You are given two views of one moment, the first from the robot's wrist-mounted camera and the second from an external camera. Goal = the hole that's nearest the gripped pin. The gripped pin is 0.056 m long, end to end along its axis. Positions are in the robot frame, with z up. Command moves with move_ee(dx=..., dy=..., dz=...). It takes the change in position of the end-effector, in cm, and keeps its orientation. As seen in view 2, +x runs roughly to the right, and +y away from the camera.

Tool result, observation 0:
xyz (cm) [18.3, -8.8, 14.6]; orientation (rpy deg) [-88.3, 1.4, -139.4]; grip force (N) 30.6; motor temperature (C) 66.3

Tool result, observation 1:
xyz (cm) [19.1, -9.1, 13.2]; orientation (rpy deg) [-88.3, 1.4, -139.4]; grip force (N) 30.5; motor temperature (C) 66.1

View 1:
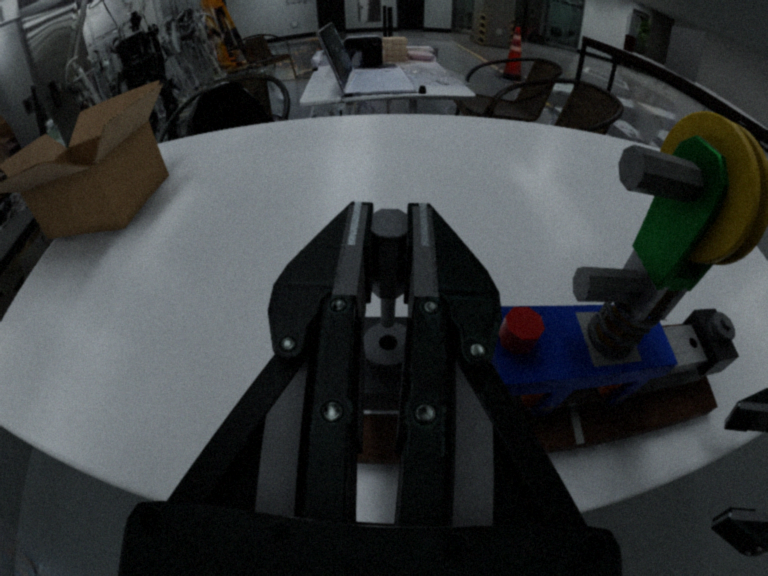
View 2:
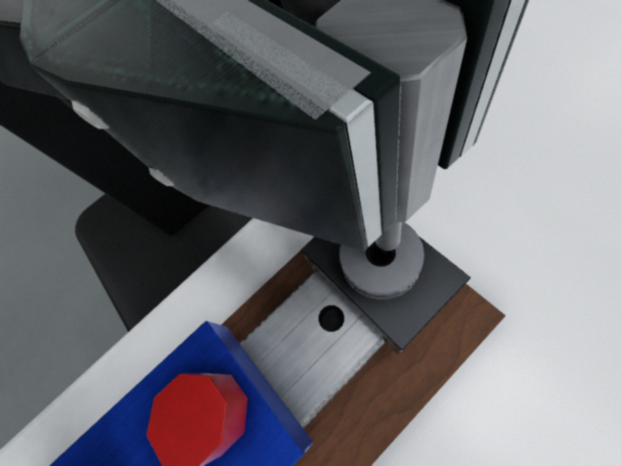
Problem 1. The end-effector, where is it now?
[19.1, -9.1, 13.2]
